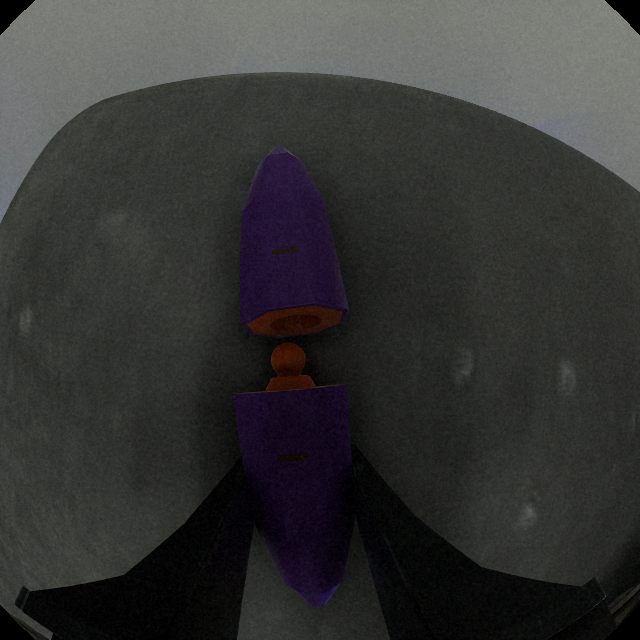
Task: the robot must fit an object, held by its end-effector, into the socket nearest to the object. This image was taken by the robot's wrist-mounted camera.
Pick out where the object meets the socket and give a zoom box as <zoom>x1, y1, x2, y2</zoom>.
<zoom>150, 250, 360, 460</zoom>
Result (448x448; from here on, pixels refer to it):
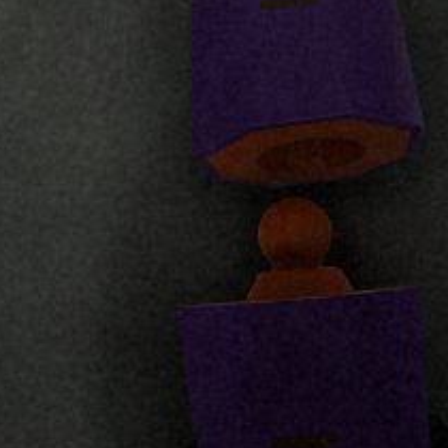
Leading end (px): [291, 198]
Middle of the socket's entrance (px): [311, 156]
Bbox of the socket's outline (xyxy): [256, 138, 364, 171]
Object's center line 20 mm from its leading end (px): [304, 330]
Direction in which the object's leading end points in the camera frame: [-0.10, -0.97, 0.21]
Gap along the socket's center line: 6 mm
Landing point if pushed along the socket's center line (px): [287, 158]
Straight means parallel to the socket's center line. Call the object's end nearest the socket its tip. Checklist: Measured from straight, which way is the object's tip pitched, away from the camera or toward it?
The tip is pitched 4° toward the camera.
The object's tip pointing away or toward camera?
toward
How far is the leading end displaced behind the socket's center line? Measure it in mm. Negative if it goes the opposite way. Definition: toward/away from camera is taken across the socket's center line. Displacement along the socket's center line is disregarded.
0
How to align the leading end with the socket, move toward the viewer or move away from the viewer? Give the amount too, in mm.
0 mm
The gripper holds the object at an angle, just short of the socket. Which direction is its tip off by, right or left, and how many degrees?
Right, 2 degrees
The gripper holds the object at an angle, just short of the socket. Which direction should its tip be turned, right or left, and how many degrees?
Left, 2 degrees
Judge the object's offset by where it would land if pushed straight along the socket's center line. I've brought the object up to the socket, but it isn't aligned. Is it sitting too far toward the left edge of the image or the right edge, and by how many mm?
The left edge, 4 mm
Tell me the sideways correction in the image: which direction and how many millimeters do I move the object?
Right, 4 mm
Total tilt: 4°
